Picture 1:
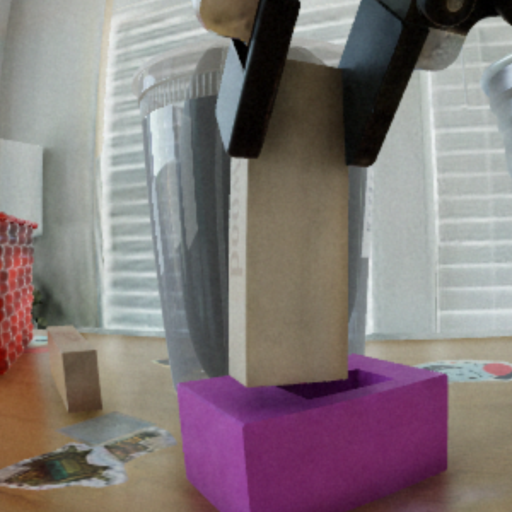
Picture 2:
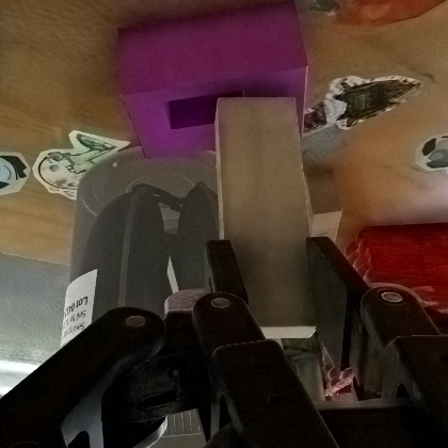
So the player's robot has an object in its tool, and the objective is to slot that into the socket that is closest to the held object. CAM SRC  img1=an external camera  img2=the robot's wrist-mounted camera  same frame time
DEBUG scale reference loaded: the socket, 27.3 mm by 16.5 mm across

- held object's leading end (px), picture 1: [287, 378]
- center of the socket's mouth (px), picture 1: [335, 382]
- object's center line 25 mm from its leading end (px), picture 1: [287, 274]
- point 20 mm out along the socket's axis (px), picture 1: [332, 307]
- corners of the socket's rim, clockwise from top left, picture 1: [274, 385], [357, 368], [395, 378], [308, 399]
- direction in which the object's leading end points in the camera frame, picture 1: [0.00, 1.00, -0.09]
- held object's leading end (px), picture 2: [253, 109]
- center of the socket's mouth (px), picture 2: [206, 110]
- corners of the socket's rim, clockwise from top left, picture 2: [163, 102], [244, 89], [246, 118], [171, 129]
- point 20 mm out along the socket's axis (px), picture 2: [211, 159]
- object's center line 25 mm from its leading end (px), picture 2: [258, 175]
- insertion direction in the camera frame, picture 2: [-0.07, -0.90, 0.43]
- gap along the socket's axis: 4.6 mm
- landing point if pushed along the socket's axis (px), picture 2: [251, 98]
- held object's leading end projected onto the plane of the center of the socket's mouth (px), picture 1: [288, 396]
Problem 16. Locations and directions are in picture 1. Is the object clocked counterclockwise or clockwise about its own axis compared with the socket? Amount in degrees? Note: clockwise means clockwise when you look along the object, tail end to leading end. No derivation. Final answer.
8.9 degrees clockwise
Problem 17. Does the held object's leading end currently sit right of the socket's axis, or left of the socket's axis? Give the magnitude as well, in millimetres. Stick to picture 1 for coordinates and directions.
11.8 mm left
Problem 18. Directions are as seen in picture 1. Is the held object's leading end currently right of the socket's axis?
no
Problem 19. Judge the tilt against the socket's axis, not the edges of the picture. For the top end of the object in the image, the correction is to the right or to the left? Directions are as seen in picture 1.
left
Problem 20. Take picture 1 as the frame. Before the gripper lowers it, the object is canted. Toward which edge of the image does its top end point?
Right
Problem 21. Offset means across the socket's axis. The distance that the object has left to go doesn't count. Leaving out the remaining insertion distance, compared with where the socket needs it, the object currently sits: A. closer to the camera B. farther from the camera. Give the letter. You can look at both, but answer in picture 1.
A
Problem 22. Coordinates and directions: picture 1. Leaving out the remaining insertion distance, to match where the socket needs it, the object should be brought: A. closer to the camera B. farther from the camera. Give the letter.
B
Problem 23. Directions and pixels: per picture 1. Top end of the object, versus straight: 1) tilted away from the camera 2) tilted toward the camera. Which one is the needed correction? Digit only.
2
